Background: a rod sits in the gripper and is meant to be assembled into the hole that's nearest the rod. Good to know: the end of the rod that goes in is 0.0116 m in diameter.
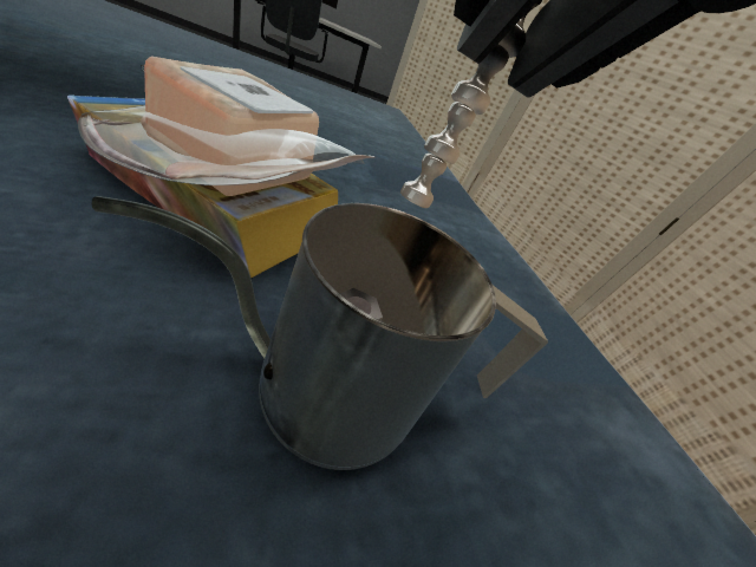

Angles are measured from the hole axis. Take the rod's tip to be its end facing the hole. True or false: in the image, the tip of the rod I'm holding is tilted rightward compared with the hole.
False
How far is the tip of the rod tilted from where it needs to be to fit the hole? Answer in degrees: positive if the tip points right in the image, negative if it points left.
-5°
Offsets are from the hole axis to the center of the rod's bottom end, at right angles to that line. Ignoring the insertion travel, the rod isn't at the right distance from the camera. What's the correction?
Bring it closer to the camera.
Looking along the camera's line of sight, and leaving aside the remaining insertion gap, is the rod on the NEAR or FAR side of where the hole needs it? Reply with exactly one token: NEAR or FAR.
FAR
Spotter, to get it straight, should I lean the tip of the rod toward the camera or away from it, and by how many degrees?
Away from the camera, 13°
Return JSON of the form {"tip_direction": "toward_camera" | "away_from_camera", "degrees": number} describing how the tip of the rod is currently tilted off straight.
{"tip_direction": "toward_camera", "degrees": 13}
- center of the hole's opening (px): (358,306)
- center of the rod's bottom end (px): (413,201)
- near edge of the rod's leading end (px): (413,203)
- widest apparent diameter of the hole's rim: 27 px
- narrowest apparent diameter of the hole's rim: 19 px
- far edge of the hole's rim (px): (362,298)
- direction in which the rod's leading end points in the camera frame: [-0.45, 0.79, 0.41]
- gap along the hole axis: 55.2 mm
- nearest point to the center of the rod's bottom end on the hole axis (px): (405,199)
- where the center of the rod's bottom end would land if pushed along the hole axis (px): (365,306)
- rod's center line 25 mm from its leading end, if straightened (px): (447,126)
